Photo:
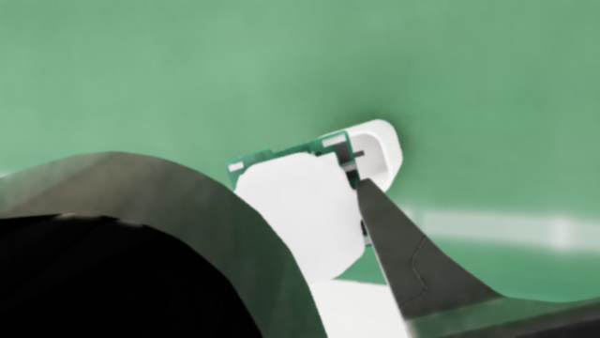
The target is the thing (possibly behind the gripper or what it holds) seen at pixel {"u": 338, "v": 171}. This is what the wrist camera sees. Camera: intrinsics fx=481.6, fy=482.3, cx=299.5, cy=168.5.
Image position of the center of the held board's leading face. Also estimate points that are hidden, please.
(303, 206)
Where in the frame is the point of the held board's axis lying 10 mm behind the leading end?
(301, 221)
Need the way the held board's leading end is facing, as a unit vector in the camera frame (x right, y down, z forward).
[0.07, -0.31, 0.95]
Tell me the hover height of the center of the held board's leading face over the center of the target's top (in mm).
60.8 mm
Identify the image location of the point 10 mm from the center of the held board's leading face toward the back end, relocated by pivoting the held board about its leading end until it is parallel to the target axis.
(293, 216)
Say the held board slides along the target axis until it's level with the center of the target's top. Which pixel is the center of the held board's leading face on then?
(346, 166)
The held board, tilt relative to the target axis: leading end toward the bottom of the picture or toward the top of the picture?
Up
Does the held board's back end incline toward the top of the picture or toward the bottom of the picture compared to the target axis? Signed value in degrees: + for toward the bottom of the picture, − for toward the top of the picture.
7
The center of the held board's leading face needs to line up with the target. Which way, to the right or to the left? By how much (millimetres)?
Left, 3.3 mm
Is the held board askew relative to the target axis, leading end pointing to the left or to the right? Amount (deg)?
Left, 13°
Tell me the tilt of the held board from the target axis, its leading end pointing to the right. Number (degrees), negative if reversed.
-13
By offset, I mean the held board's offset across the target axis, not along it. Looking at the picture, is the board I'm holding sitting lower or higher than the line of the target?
higher
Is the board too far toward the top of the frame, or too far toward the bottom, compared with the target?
Too far toward the top
